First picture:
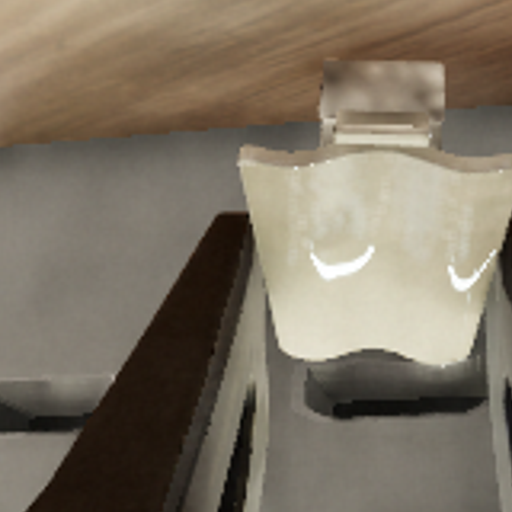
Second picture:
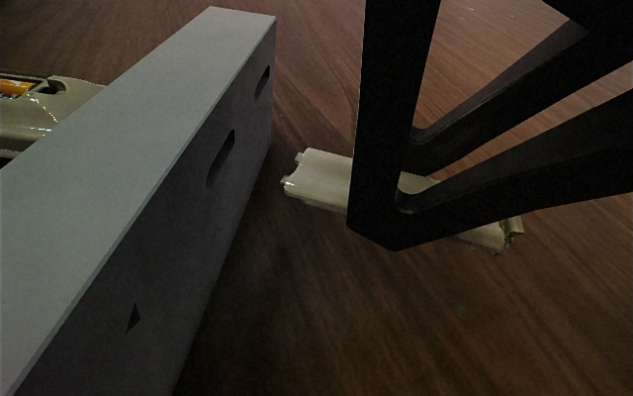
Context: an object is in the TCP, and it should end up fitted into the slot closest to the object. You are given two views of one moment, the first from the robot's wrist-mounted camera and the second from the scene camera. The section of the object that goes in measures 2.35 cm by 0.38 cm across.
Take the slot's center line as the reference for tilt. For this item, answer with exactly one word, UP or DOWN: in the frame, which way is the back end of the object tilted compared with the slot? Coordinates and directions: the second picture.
DOWN
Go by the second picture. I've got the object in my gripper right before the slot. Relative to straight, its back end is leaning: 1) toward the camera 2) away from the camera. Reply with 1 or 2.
1
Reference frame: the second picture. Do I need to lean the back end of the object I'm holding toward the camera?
No.
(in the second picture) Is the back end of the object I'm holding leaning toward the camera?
Yes.
